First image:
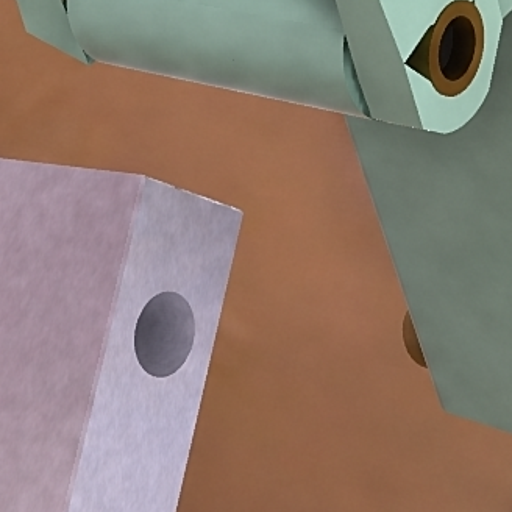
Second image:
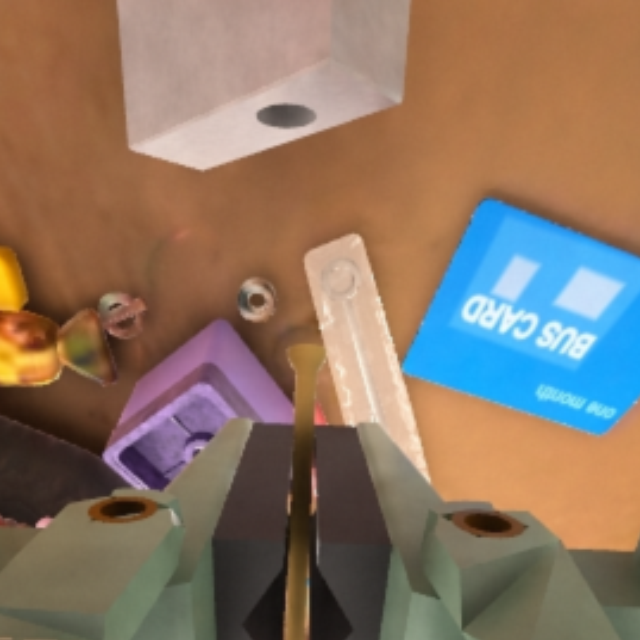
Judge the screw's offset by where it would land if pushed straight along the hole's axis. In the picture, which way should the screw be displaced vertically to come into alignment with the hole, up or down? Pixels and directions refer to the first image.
Down
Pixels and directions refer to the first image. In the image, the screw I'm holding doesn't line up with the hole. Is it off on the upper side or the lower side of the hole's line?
upper
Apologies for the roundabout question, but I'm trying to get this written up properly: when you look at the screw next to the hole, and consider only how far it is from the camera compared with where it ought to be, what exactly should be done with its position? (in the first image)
Move it closer to the camera
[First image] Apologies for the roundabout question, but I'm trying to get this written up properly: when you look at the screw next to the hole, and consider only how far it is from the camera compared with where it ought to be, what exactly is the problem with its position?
It's too far from the camera
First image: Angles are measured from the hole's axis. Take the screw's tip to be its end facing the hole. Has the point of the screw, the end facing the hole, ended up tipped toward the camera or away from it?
Away from it
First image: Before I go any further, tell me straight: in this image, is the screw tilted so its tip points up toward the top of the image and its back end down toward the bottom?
No
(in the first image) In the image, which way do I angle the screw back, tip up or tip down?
Tip up
